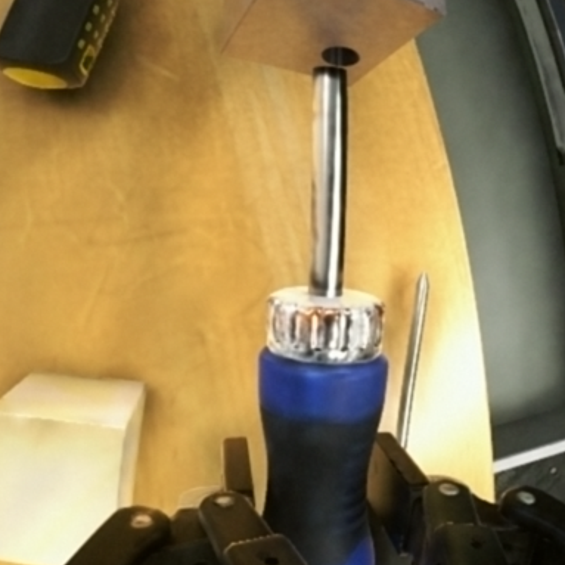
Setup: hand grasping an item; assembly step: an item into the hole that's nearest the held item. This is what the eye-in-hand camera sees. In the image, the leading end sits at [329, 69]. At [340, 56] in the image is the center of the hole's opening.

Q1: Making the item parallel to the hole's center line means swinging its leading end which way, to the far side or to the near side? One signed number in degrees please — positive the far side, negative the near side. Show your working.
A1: If it were straight, the item would be seen about 57° from end-on
It's seen about 75° from end-on
Its back end leans 75 - 57 = 18° to the far side, so its leading end points to the near side
=> 18
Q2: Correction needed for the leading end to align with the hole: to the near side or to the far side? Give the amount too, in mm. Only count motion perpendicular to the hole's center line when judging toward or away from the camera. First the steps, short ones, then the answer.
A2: Leading end at [329, 69], hole at [340, 56]
Gap along the axis ≈ 5.6 mm
Pushed straight in, it lands at [329, 51]
Its miss has a component of 4.5 px to the near side
Scale that way ≈ 2.2 px/mm
Offset = 4.5 / 2.2 = 2.0 mm
=> far side, 2.0 mm
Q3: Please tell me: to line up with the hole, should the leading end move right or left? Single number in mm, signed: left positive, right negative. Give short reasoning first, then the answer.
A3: Leading end at [329, 69], hole at [340, 56]
Gap along the axis ≈ 5.6 mm
Pushed straight in, it lands at [329, 51]
Its miss has a component of 10.9 px left
Scale that way ≈ 4.24 px/mm
Offset = 10.9 / 4.24 = 2.6 mm
=> -2.6
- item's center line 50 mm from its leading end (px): [326, 269]
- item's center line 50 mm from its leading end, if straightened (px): [326, 266]
